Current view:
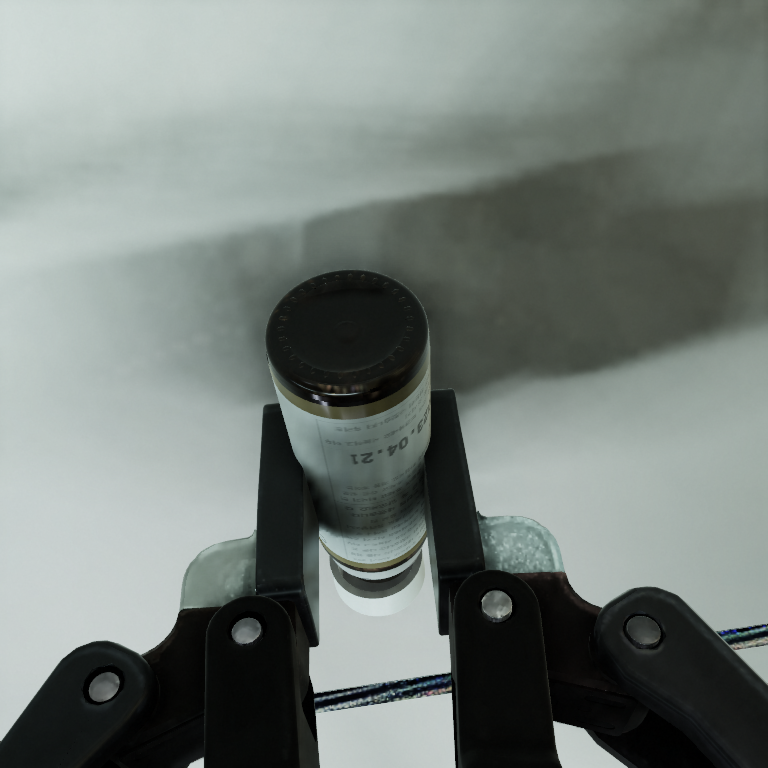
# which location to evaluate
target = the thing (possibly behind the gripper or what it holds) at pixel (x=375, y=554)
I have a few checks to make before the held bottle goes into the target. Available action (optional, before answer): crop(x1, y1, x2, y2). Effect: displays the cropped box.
crop(230, 300, 560, 630)
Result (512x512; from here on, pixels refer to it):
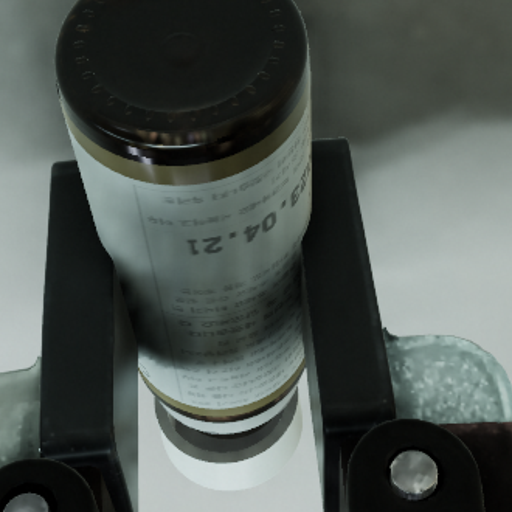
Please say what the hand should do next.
Swing the held bottle's tail end 5° away from the camera, pivoting on its leading end. Move the held bottle 0.7 mm left and 1.6 mm away from the camera. Then push it straight in.
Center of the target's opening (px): (225, 395)
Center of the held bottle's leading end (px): (228, 385)
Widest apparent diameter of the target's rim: 122 px
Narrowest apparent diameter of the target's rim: 108 px
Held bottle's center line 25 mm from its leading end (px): (217, 302)
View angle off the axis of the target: 29°
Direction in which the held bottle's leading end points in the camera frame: [0.05, 0.59, 0.80]
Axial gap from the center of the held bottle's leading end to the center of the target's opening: 5.5 mm
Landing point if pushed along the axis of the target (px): (232, 403)
